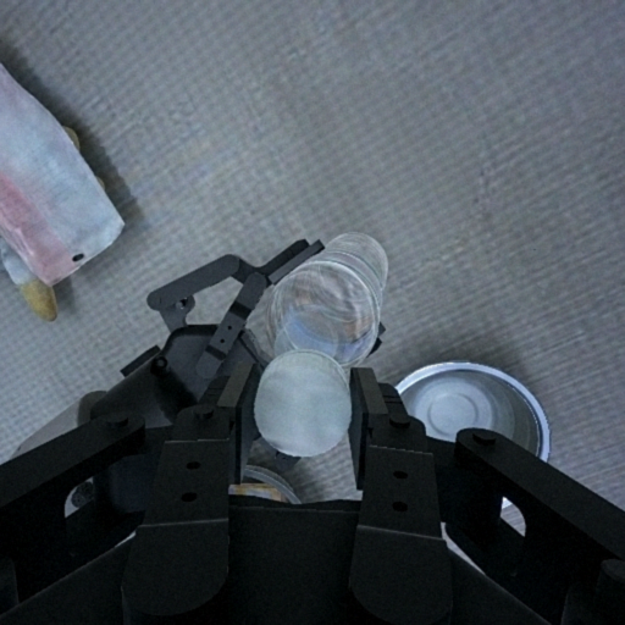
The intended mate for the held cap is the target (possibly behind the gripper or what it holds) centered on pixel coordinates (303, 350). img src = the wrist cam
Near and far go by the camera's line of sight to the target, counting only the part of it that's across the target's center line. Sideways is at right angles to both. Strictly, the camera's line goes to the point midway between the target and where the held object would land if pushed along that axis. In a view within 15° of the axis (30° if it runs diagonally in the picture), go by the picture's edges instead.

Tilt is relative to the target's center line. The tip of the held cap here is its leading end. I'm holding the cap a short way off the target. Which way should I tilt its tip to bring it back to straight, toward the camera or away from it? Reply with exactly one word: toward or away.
toward
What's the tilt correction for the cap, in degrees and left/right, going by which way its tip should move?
7° right
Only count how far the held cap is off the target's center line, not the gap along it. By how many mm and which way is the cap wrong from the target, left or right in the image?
7 mm right
